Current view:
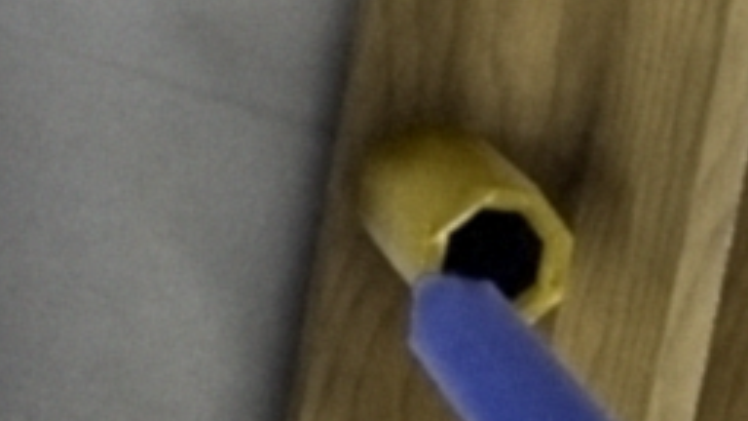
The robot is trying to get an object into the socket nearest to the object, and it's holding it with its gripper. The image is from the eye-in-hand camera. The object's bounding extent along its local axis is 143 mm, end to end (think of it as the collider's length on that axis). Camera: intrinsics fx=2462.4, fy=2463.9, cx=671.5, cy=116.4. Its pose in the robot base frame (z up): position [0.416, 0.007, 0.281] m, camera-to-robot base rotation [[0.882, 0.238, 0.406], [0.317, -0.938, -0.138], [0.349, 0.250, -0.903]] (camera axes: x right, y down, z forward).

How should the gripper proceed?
Move the object 10.3 mm right and 2.0 mm down in the image. Then slide it straight in.
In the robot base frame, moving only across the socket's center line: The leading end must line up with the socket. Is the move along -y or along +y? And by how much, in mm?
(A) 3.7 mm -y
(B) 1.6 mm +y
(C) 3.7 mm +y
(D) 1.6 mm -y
B
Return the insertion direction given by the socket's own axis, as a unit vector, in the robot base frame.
[0.00, 0.00, -1.00]
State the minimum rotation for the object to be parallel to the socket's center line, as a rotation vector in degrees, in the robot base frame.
[0, 1, 0]
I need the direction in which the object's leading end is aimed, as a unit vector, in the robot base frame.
[0.02, 0.00, -1.00]
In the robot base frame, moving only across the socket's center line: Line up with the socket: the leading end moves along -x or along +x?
+x
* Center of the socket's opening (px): (495, 261)
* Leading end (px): (425, 282)
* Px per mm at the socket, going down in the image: 8.7
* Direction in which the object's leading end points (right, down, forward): [-0.33, -0.24, 0.91]
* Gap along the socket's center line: 9.2 mm
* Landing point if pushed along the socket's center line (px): (403, 255)
